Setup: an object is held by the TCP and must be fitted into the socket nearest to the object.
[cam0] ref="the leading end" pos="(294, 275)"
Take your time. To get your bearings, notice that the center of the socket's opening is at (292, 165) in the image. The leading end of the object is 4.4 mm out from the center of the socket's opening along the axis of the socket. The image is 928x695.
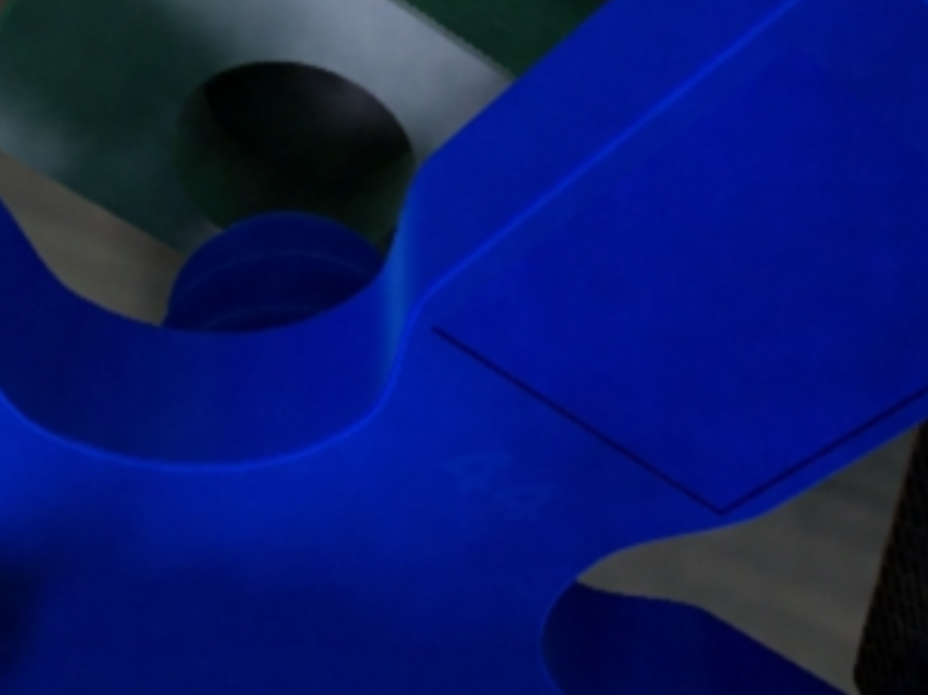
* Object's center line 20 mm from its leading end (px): (278, 439)
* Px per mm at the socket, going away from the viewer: 8.4
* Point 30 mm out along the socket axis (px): (218, 408)
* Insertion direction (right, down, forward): [0.12, -0.64, 0.76]
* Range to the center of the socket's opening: 13.1 cm
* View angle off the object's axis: 43.0°
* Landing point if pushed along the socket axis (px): (302, 244)
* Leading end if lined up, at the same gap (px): (283, 195)
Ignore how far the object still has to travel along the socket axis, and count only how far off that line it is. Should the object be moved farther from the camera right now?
No
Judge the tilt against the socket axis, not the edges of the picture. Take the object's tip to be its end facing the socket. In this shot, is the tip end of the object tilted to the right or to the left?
It's tilted to the left.
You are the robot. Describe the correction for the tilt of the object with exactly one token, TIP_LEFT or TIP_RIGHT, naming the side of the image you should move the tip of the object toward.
TIP_RIGHT
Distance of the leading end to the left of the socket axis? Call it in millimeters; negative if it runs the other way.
-3
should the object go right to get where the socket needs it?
no
